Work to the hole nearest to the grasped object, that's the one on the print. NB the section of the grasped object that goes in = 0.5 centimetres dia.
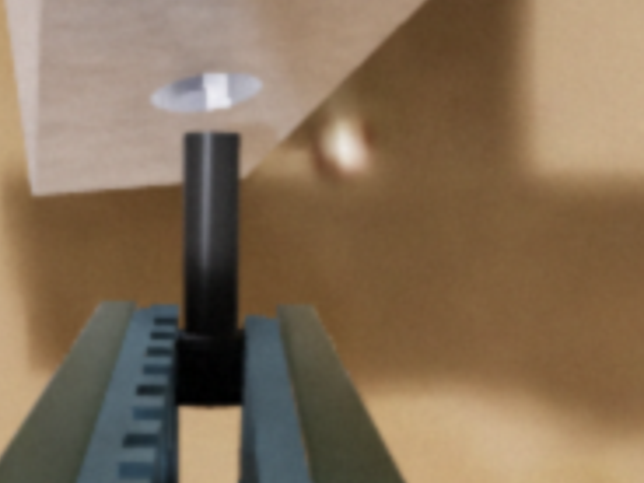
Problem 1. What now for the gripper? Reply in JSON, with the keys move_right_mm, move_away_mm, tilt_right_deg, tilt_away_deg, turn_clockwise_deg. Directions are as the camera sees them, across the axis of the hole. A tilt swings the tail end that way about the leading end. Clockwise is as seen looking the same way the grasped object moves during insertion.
{"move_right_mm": 0.1, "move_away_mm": 2.6, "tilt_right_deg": 8, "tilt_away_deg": -8, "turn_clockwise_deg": 0}
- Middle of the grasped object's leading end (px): [211, 135]
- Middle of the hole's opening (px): [206, 93]
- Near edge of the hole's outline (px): [204, 74]
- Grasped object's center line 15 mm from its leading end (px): [211, 310]
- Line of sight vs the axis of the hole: 73°
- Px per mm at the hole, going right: 11.3
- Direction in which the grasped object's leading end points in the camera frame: [0.00, -0.99, -0.16]
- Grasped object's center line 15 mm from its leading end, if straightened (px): [234, 309]
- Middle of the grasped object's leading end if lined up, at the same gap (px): [213, 142]
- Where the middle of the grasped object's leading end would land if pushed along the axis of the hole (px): [204, 83]
